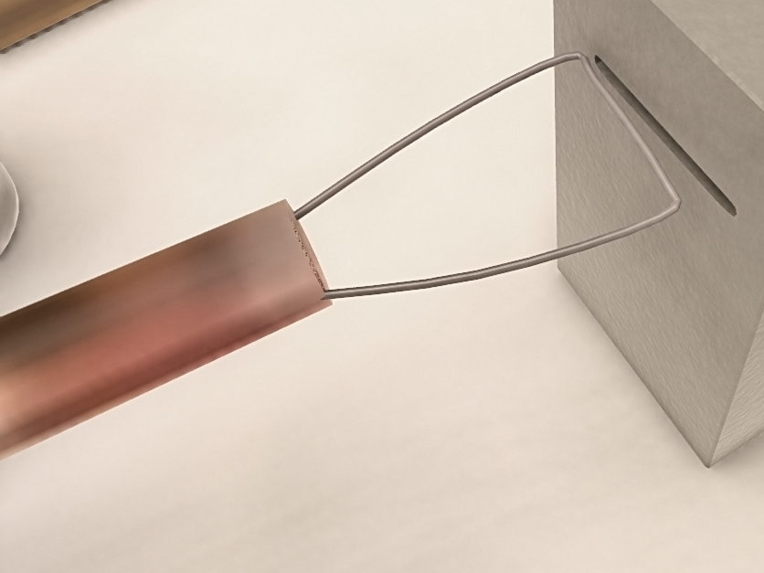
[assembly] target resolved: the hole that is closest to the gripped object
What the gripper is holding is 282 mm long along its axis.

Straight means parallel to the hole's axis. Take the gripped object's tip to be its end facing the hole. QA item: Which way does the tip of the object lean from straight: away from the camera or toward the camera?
The tip leans 8° toward the camera.

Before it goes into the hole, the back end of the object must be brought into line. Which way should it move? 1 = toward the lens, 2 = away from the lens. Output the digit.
1

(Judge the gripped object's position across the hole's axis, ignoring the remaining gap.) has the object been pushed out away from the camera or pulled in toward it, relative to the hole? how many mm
pushed out away from the camera, 1 mm

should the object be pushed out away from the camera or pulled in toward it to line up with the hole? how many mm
pulled in toward the camera, 1 mm

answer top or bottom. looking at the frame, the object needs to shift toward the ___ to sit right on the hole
bottom

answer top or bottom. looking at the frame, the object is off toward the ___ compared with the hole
top

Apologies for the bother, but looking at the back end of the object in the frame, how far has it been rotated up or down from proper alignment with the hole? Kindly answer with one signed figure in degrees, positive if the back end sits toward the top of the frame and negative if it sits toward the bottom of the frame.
+2°
